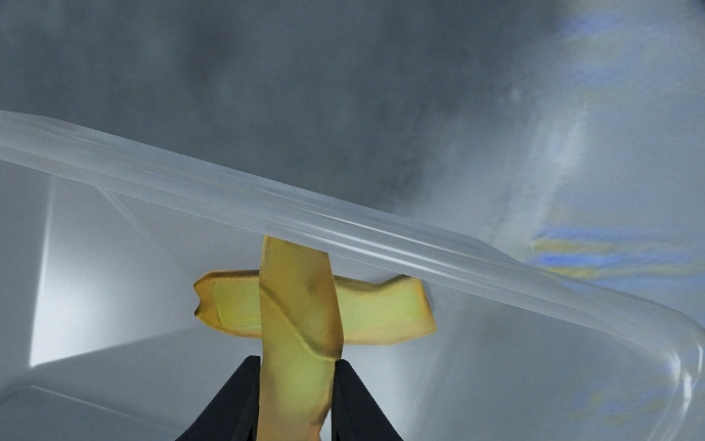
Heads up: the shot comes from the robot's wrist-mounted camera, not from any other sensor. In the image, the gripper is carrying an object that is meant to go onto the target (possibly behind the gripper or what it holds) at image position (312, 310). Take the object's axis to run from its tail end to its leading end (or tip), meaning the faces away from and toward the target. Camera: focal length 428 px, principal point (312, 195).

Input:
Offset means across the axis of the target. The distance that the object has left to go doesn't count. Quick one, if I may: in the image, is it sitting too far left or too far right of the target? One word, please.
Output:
left
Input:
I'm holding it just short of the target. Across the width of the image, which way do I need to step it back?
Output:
To the right.
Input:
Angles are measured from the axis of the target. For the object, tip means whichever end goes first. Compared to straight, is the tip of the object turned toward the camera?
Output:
Yes
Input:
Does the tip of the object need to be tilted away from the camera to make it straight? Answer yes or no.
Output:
yes
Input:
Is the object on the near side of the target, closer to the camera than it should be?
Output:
Yes
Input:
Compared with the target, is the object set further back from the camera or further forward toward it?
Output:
Further forward
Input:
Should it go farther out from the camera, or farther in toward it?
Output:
Farther out from the camera, 1.7 mm.
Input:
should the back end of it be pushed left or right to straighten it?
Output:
left
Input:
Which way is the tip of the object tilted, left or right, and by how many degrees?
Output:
Left, 7 degrees
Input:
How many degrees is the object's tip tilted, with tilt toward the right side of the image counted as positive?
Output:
-7°
